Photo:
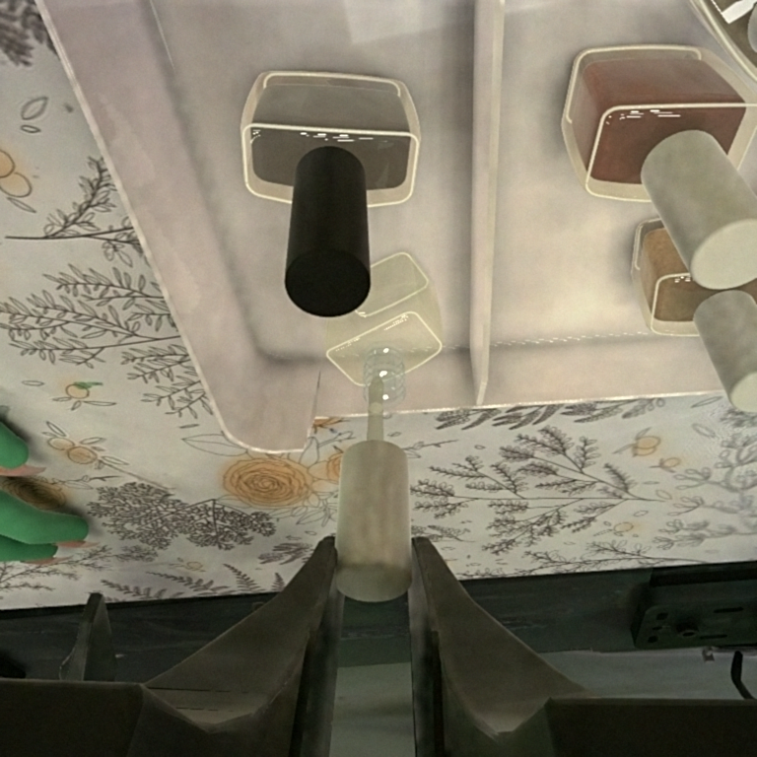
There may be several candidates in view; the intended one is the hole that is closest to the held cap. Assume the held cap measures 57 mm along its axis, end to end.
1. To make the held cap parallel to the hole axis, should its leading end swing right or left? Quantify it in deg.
1° left
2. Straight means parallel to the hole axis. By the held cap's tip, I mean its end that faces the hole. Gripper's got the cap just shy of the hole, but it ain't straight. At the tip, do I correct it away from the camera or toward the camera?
Toward
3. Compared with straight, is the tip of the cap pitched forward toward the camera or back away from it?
The tip is pitched back away from the camera.
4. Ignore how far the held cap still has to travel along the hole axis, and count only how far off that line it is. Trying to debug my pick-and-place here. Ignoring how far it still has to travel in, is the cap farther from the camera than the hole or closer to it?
Closer
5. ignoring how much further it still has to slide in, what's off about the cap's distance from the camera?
it's too close
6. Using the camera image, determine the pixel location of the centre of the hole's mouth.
(384, 396)
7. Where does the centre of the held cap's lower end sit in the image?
(376, 379)
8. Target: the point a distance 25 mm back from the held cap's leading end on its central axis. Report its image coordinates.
(374, 454)
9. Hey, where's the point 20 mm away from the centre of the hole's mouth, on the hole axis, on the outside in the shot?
(385, 458)
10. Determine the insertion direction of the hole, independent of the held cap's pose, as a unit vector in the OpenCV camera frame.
[-0.01, -0.74, 0.67]
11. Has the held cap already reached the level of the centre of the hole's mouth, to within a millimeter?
Yes
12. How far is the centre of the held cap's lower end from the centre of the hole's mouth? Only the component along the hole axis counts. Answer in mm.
0.5 mm
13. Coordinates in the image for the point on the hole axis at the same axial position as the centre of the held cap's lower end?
(384, 398)
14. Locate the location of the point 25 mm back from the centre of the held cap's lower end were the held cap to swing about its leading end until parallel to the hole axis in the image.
(376, 459)
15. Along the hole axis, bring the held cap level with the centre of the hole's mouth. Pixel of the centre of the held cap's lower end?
(376, 378)
